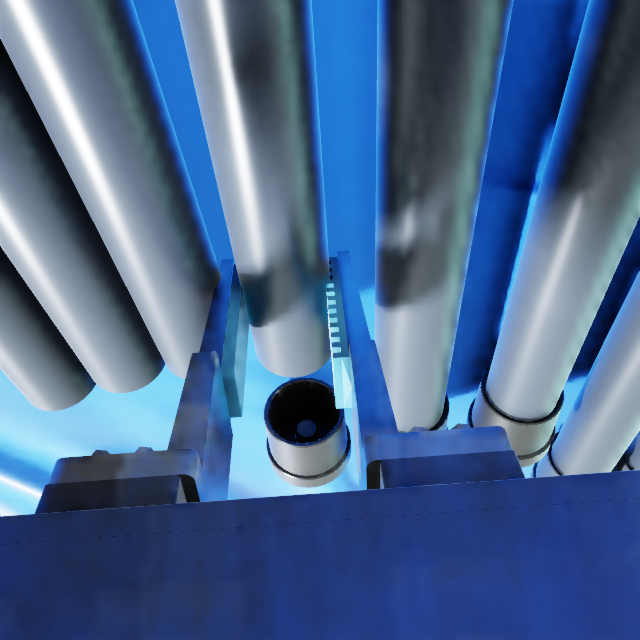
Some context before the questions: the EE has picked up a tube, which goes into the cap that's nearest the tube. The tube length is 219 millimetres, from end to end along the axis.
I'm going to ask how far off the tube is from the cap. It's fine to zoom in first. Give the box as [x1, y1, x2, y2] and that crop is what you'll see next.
[50, 130, 440, 520]
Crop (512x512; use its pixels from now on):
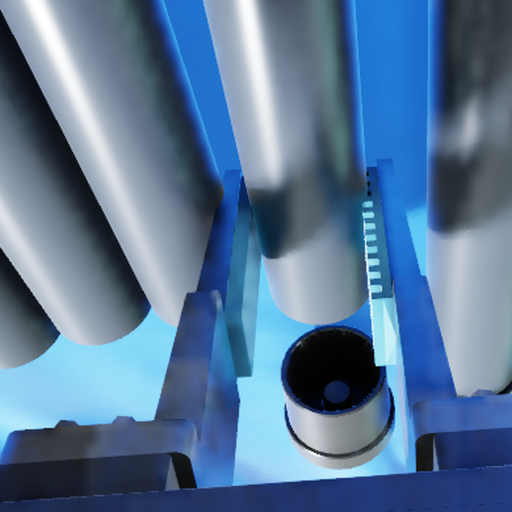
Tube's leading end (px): (321, 282)
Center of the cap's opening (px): (333, 368)
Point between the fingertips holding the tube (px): (312, 198)
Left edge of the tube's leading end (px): (270, 290)
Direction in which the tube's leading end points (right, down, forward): [0.06, 0.61, 0.79]
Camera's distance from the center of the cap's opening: 24.5 cm

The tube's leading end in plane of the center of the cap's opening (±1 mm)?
No
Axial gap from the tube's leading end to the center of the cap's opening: 38.4 mm
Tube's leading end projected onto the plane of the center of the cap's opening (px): (334, 362)
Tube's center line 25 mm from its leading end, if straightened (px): (311, 216)
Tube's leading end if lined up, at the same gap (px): (320, 288)

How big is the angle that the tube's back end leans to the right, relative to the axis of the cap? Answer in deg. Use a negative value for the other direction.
0

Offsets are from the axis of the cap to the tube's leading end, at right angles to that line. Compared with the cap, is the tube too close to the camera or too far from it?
Too far

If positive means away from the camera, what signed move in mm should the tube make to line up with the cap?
-1.7 mm
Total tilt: 0 deg
